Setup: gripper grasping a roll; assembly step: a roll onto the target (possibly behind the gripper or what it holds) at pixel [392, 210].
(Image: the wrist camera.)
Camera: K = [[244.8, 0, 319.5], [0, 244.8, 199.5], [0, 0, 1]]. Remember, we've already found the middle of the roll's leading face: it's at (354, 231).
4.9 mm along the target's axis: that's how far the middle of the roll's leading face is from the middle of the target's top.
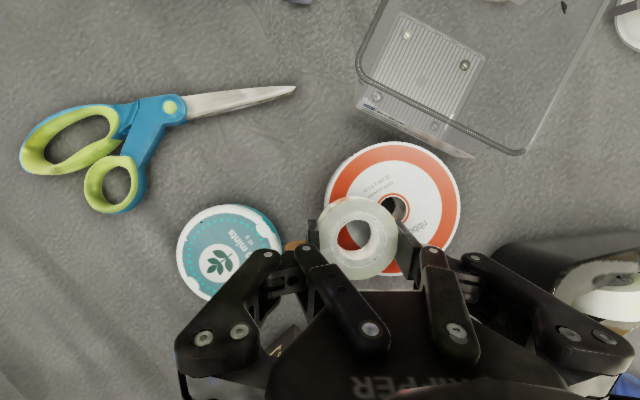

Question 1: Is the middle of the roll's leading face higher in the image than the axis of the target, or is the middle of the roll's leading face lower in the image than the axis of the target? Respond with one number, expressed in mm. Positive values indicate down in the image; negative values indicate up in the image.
14.4
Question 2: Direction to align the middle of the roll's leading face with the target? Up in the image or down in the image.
up
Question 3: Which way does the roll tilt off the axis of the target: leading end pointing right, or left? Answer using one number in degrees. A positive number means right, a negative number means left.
0
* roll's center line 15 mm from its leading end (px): (359, 237)
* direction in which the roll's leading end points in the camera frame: [-0.04, -0.11, 0.99]
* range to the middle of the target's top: 18.7 cm
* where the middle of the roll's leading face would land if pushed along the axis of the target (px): (353, 230)
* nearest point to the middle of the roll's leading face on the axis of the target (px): (395, 211)
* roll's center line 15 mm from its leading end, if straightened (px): (358, 236)
